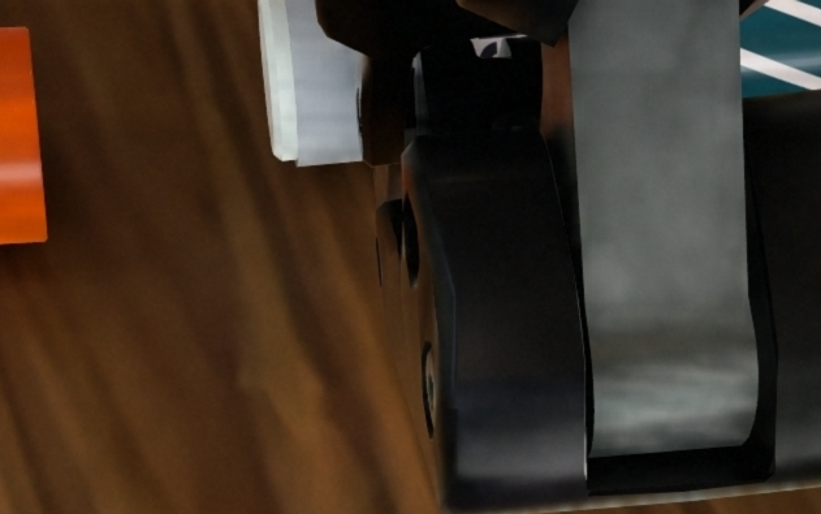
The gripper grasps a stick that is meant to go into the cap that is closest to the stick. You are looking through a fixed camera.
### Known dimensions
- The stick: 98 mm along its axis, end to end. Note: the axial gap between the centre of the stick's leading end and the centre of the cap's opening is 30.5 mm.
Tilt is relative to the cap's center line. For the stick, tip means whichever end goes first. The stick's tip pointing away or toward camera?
away
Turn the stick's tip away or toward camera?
toward
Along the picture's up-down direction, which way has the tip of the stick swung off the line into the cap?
Downward
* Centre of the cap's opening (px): [37, 135]
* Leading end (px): [264, 76]
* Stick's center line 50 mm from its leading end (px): [634, 40]
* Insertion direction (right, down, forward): [-0.98, 0.09, -0.17]
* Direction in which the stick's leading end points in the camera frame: [-0.99, 0.10, -0.03]
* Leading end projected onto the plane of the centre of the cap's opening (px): [33, 87]
